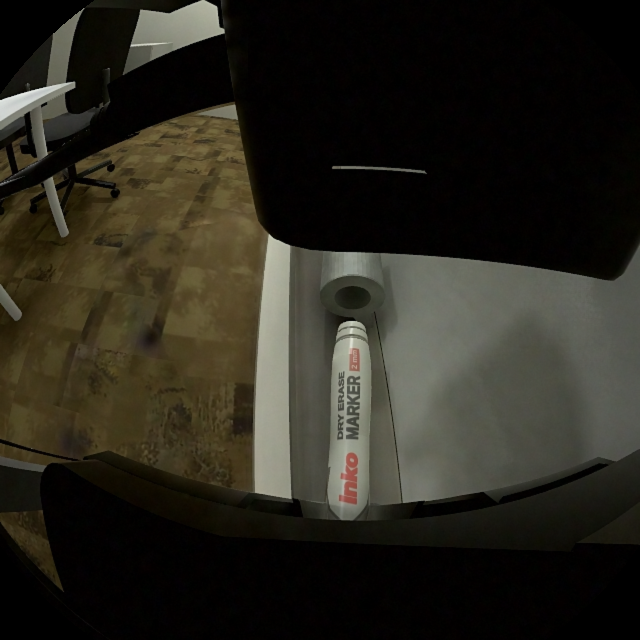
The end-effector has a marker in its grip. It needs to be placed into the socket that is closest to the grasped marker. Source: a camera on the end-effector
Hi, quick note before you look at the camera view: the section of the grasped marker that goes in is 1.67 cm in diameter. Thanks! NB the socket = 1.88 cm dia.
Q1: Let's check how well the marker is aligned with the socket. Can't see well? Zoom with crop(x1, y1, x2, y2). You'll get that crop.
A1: crop(210, 230, 480, 500)
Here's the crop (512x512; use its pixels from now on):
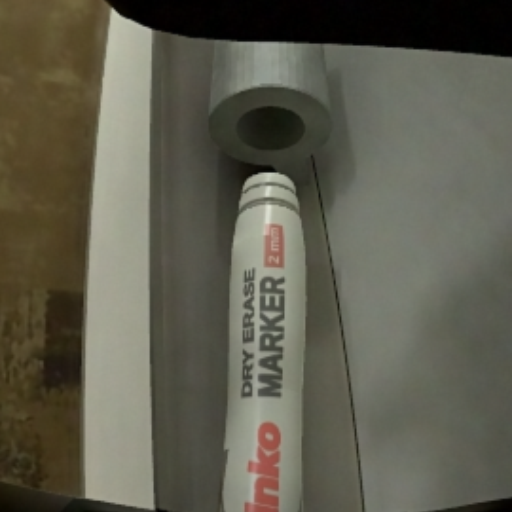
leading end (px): [268, 188]
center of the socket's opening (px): [270, 129]
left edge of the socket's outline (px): [235, 129]
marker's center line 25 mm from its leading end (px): [268, 277]
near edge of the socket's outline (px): [270, 106]
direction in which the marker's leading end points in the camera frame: [0.07, -0.77, 0.63]
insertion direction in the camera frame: [0.06, -0.82, 0.57]
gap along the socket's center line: 19.5 mm
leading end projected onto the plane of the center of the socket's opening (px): [268, 127]

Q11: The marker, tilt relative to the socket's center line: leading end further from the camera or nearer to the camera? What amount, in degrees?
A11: 4° further

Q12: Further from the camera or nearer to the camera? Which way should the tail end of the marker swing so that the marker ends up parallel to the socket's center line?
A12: further
